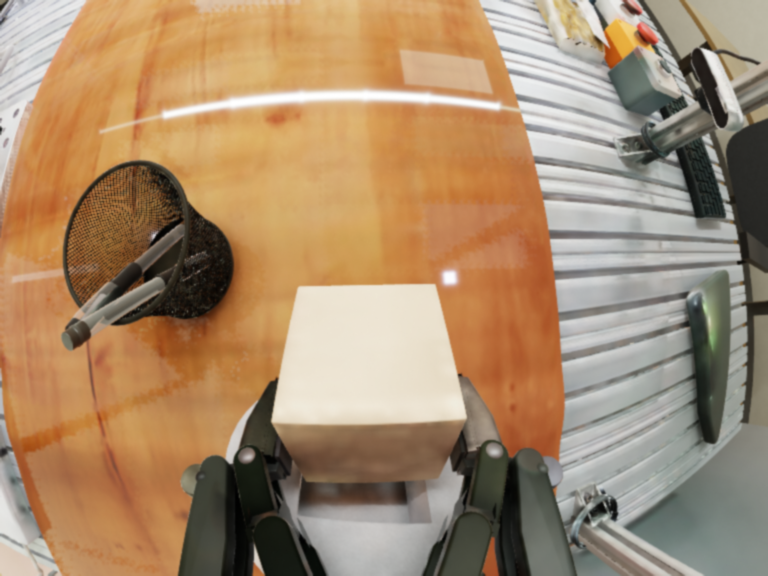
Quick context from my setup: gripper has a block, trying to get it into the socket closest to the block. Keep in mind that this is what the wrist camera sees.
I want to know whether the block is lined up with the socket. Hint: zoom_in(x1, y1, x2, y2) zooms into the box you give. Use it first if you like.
zoom_in(130, 216, 490, 576)
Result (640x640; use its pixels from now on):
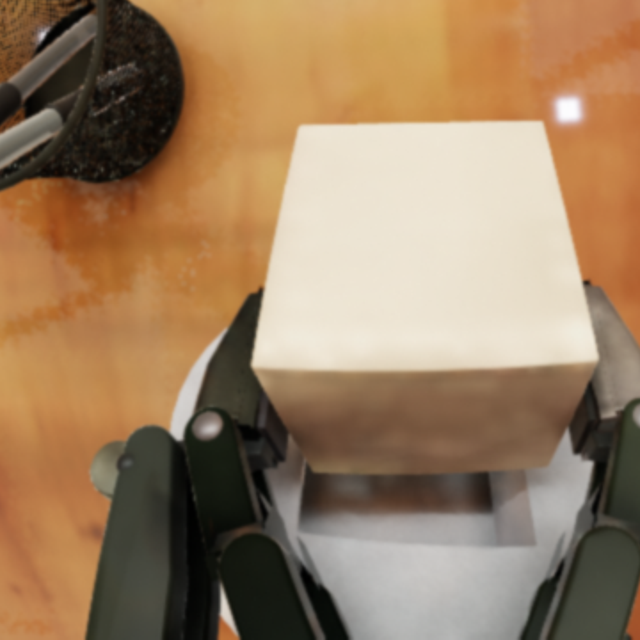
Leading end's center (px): (427, 364)
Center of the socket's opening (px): (417, 439)
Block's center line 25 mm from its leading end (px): (425, 316)
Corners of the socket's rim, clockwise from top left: (320, 340), (507, 362), (537, 546), (295, 532)
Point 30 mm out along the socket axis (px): (439, 374)
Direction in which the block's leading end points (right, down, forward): [-0.01, 0.77, 0.64]
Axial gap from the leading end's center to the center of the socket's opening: 18.5 mm
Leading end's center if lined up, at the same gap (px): (430, 402)
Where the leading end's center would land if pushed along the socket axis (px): (415, 403)
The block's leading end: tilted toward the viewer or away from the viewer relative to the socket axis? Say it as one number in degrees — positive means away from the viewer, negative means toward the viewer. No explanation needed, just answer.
16
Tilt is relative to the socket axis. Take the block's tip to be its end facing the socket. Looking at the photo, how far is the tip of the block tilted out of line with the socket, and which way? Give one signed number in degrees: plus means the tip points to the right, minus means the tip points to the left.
8°
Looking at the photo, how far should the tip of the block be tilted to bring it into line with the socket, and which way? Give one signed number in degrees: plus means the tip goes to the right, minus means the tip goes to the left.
-8°
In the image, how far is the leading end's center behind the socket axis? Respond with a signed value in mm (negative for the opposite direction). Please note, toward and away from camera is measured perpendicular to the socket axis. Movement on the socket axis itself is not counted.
12.3
